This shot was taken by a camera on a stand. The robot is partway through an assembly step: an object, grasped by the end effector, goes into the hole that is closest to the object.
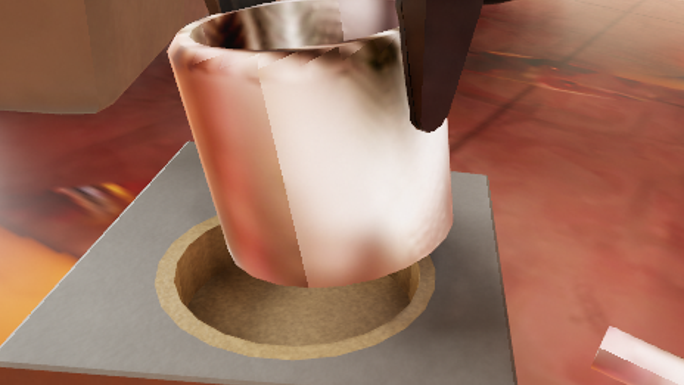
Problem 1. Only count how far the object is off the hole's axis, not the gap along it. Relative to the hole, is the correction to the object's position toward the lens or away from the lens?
Toward the lens
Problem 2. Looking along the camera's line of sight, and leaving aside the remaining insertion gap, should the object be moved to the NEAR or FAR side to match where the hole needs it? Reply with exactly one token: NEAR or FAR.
NEAR
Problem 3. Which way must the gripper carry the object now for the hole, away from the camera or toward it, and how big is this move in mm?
Toward the camera, 7.8 mm.
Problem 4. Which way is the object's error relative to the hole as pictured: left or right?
Right
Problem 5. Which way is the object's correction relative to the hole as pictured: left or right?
Left
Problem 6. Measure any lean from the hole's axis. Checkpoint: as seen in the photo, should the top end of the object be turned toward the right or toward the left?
right
